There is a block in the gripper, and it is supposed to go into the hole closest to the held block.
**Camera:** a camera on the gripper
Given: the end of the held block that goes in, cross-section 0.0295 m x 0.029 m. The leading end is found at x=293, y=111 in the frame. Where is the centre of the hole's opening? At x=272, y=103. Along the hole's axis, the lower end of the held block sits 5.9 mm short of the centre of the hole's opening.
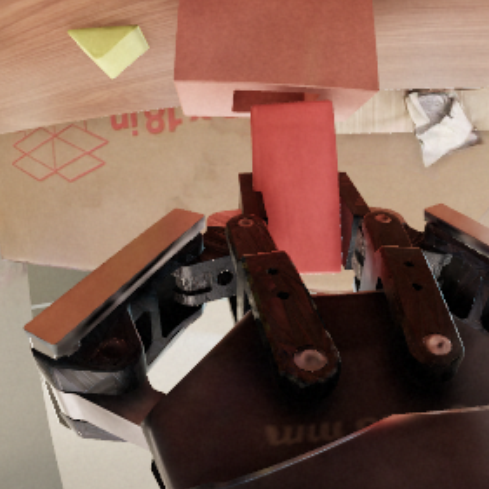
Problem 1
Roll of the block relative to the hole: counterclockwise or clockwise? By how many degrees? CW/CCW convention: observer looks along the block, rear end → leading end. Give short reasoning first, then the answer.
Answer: Across its leading end, its midline runs from x=255, y=114 to x=331, y=109
Matched to the hole, that would run from x=255, y=111 to x=330, y=111
So it's rolled about 13° counterclockwise
So: counterclockwise, 13°
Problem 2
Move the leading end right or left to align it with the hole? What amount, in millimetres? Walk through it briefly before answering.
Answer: Leading end at x=293, y=111, hole at x=272, y=103
Gap along the axis ≈ 5.9 mm
Pushed straight in, it lands at x=293, y=96
Its miss has a component of 20.8 px right
Scale that way ≈ 2.54 px/mm
Offset = 20.8 / 2.54 = 8.2 mm
So: left, 8.2 mm
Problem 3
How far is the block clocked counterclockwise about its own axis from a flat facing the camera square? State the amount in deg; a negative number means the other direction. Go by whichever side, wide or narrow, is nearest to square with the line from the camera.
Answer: 3
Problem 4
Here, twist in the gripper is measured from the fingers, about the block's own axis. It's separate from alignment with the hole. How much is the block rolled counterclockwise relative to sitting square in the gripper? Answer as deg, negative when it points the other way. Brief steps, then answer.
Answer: Across its leading end, its midline runs from x=255, y=114 to x=331, y=109
Square in the fingers, that would run from x=255, y=111 to x=330, y=111
So it's rolled about 13° counterclockwise
So: 13
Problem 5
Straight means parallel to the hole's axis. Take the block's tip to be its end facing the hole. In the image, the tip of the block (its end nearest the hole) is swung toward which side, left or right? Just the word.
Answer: left
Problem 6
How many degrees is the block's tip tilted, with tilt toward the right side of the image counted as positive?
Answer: -3°
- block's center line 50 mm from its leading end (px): x=299, y=243
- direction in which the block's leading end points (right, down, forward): [-0.03, -1.00, 0.05]
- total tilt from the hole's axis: 3°
